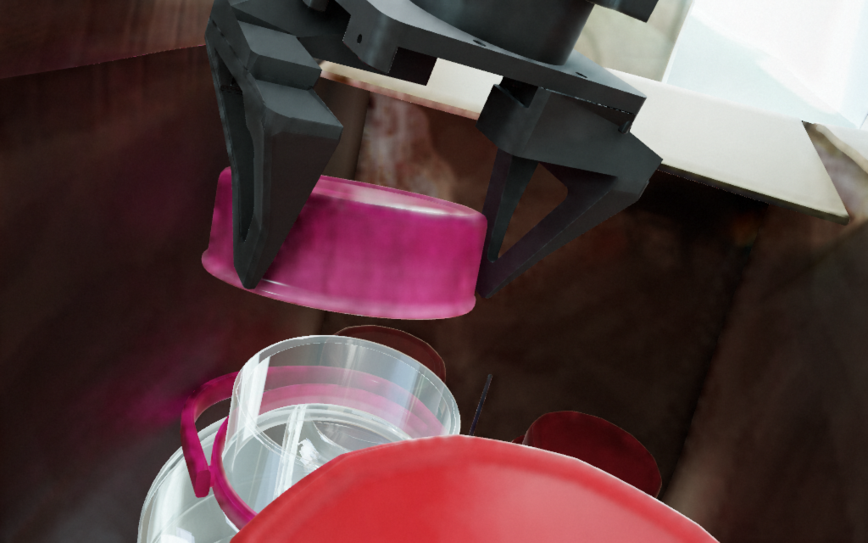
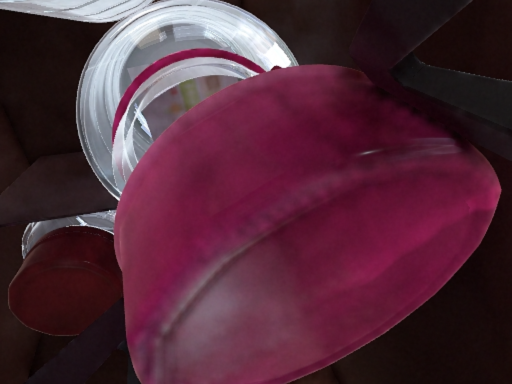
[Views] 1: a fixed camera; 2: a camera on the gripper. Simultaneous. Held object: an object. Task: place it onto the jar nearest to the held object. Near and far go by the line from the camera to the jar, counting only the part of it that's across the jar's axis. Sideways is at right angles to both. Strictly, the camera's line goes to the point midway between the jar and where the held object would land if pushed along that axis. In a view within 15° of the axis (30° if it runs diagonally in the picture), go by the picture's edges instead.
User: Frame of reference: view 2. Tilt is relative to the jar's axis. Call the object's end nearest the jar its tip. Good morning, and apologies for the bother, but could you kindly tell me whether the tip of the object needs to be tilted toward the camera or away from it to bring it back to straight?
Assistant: Away

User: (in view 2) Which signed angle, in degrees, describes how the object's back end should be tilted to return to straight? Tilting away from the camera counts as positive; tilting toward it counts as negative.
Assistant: -14.9°

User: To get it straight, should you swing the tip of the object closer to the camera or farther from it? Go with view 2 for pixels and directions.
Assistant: farther

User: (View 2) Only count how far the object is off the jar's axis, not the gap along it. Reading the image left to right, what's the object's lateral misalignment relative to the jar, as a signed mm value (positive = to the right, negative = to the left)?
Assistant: +13.8 mm

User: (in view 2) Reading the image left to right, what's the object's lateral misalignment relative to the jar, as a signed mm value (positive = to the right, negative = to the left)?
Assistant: +13.8 mm
